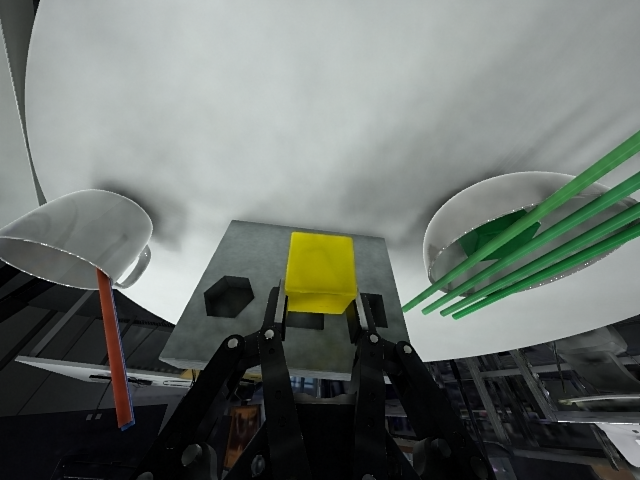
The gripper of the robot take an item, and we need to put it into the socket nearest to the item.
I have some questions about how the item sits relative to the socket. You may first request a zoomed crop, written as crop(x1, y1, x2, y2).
crop(230, 210, 370, 350)
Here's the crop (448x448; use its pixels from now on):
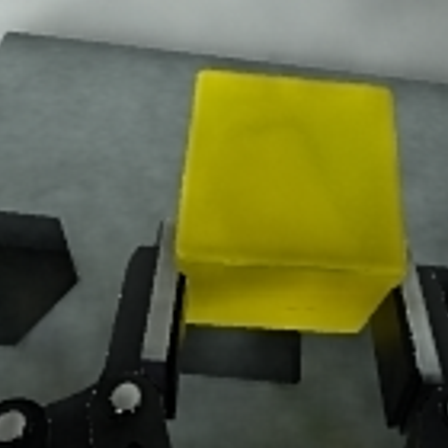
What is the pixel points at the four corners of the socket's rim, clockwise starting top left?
(160, 218), (304, 233), (300, 384), (128, 369)
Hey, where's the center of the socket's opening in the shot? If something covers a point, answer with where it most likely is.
(225, 295)
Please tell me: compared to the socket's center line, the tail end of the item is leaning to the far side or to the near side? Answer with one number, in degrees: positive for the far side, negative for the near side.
-7
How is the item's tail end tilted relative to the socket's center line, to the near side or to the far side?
Near side
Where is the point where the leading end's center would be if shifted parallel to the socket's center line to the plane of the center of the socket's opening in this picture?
(262, 287)
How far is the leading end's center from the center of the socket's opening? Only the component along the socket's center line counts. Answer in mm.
30 mm
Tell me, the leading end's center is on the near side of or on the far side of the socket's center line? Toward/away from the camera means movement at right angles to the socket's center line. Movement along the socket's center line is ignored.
Far side
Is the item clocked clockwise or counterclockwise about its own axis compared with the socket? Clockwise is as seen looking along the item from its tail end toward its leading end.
Counterclockwise
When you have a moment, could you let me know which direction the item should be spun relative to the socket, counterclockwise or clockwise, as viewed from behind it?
Clockwise
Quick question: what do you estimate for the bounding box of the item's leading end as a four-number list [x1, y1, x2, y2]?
[177, 162, 357, 334]
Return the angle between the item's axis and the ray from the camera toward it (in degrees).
22°
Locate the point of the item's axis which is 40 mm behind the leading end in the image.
(288, 180)
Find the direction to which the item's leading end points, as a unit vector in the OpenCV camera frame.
[-0.12, 0.57, 0.81]
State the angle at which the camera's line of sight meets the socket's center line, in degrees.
24°
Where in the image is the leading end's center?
(272, 242)
